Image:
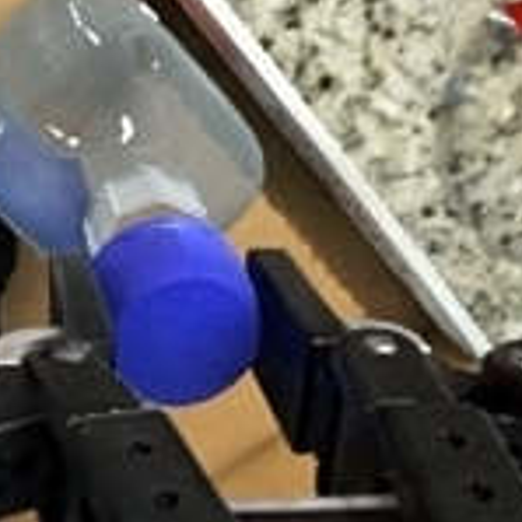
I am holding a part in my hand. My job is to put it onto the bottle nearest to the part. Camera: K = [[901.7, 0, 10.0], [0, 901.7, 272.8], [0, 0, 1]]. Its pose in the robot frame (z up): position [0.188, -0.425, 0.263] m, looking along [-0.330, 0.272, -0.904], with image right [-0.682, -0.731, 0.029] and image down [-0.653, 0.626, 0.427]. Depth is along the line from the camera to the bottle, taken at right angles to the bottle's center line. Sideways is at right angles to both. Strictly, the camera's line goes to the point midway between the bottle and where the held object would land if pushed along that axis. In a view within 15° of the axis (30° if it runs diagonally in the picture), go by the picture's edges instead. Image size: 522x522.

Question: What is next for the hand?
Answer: Shift the part 1.8 mm right and 2.6 mm closer to the camera. Then slide it straight on.

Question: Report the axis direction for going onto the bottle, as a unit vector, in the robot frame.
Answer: [0.00, 0.00, -1.00]

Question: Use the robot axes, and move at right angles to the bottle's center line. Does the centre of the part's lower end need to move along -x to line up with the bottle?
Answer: No

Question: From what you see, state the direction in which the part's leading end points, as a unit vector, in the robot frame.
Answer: [-0.01, 0.02, -1.00]

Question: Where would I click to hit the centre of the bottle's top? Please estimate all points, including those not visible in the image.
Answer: (156, 254)

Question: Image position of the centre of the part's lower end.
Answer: (161, 291)

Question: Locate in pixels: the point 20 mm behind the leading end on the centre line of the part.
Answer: (183, 339)

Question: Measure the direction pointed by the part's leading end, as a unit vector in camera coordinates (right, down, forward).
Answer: [-0.04, -0.40, 0.91]

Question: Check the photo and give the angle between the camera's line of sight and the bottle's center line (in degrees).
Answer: 26 deg

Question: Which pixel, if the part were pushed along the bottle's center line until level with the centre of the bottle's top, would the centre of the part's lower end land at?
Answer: (152, 268)

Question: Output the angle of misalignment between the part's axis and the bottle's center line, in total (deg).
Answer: 2 deg
